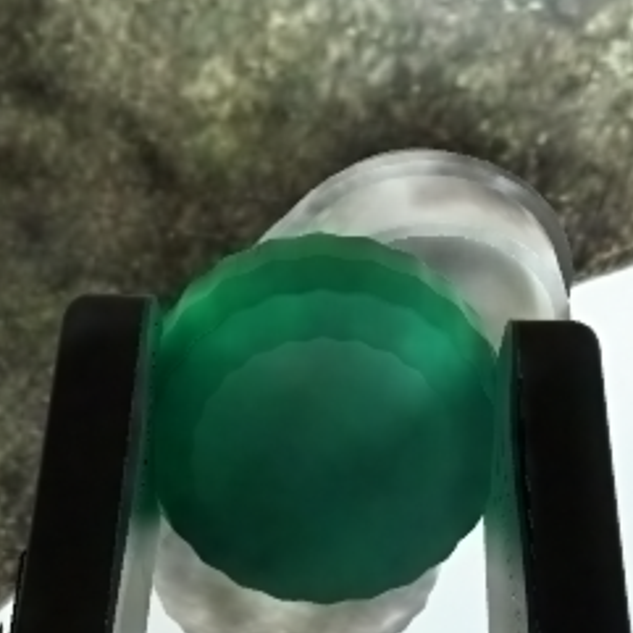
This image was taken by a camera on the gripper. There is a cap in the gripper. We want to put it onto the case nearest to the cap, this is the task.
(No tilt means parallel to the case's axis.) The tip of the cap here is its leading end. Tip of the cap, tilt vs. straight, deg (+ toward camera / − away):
-16°

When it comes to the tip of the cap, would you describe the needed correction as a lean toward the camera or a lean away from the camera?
Toward

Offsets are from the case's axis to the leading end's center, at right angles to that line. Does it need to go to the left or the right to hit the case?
right

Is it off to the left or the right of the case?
left
